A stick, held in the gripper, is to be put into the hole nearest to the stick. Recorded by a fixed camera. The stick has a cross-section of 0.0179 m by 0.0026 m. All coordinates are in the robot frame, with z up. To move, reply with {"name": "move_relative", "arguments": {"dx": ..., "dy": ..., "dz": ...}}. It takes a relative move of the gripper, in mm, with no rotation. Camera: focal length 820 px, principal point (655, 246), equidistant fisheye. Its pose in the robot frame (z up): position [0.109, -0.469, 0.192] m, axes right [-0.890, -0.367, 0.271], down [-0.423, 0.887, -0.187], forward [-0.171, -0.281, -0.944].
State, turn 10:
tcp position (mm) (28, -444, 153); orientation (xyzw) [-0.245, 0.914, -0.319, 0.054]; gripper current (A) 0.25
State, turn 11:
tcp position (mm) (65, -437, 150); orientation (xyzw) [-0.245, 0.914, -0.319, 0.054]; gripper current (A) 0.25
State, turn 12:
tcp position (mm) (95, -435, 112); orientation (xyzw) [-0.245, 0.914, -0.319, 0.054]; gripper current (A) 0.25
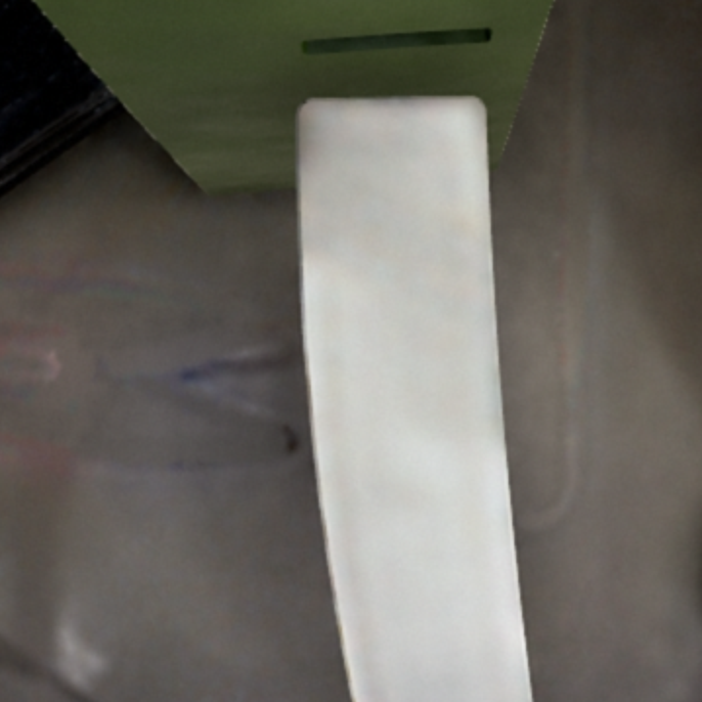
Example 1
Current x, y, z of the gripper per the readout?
(95, -435, 112)
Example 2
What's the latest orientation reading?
[-0.245, 0.914, -0.319, 0.054]
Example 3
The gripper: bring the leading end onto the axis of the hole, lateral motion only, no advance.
{"name": "move_relative", "arguments": {"dx": -1, "dy": 0, "dz": 0}}
